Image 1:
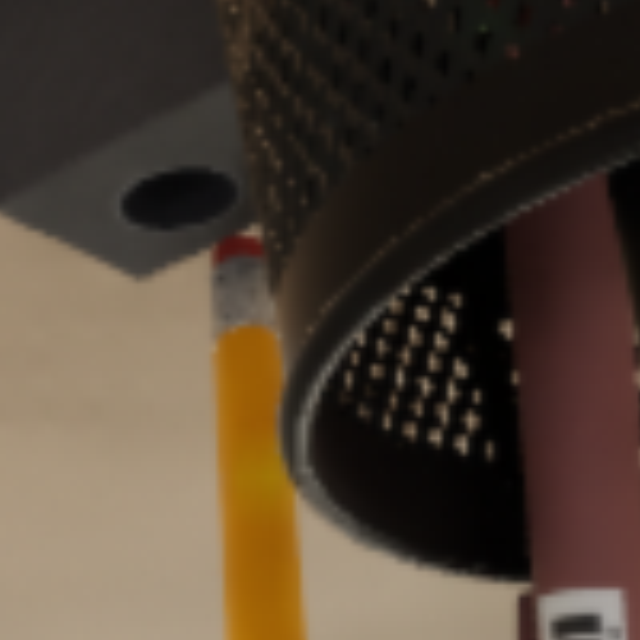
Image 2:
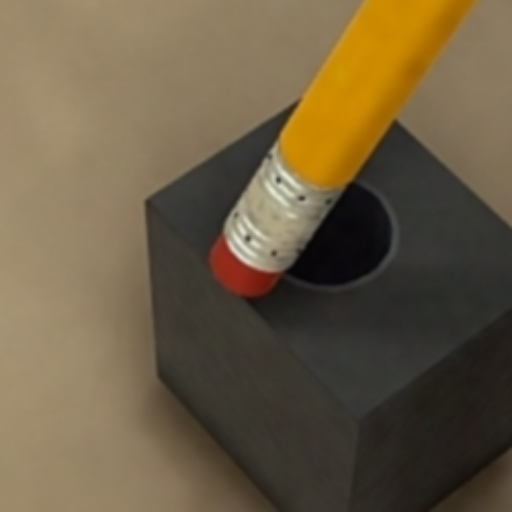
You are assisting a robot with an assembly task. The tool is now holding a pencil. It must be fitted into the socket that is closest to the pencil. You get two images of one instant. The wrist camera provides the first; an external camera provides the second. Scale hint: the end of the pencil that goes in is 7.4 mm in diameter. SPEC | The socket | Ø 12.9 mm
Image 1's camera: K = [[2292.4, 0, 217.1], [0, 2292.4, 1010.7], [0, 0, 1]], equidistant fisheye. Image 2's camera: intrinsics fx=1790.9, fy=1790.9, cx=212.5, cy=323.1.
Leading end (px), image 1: (242, 255)
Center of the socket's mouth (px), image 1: (179, 199)
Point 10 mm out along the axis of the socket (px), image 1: (192, 279)
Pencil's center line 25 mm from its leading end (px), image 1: (251, 402)
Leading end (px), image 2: (240, 270)
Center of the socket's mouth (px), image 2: (326, 230)
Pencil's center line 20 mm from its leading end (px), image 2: (333, 131)
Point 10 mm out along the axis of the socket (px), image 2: (331, 169)
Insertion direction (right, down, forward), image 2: [0.01, 0.52, 0.86]
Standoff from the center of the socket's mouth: 3 mm
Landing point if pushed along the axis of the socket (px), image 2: (240, 288)
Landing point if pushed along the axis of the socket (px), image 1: (237, 231)
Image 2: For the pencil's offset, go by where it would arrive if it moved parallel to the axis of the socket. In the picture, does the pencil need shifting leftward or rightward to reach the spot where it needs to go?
It needs shifting rightward.
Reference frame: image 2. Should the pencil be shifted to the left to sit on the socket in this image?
No
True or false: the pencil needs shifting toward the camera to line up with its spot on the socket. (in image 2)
False
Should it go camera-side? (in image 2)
No.
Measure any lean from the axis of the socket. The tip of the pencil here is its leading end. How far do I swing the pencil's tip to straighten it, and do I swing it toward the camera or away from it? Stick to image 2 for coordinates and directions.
9°, away from the camera
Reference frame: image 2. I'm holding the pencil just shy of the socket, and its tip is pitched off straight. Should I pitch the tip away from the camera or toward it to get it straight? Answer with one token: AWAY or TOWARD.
AWAY
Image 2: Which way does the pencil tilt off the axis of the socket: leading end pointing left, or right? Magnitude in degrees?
23° left
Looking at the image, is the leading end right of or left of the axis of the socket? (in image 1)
Right
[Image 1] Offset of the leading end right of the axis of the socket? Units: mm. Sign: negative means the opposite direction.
6
